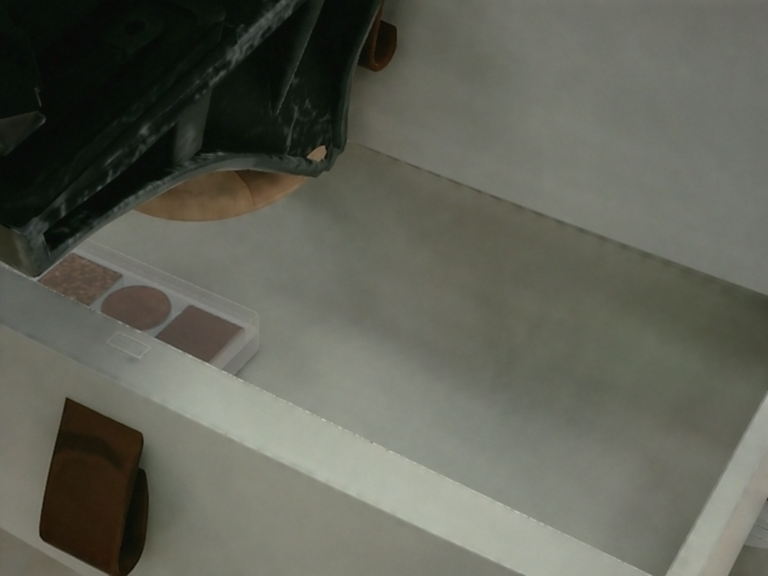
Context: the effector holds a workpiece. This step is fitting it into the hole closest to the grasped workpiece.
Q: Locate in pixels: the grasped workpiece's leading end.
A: (209, 137)
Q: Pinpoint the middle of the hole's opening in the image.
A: (261, 229)
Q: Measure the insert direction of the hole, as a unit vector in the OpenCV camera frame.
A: [-0.05, 0.76, 0.65]
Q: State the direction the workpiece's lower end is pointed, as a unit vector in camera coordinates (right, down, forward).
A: [0.03, 0.66, 0.75]
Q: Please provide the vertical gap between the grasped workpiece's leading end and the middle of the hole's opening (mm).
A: 11.8 mm
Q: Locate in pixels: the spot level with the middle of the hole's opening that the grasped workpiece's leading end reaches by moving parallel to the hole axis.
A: (210, 178)
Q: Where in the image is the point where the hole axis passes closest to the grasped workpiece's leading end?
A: (261, 187)
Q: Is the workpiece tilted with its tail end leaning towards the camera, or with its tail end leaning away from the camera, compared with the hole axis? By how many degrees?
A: towards, 8°
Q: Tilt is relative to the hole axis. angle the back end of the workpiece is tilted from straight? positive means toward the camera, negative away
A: +8°
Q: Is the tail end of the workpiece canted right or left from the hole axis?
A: left
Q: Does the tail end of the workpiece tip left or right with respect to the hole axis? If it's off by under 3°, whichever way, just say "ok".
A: left
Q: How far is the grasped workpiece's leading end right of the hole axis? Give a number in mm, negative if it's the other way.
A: -11.5
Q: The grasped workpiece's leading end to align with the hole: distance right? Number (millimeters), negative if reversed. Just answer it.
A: 11.5
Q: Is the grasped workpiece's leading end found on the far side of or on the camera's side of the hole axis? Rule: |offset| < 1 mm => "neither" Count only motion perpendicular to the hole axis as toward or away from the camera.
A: far side
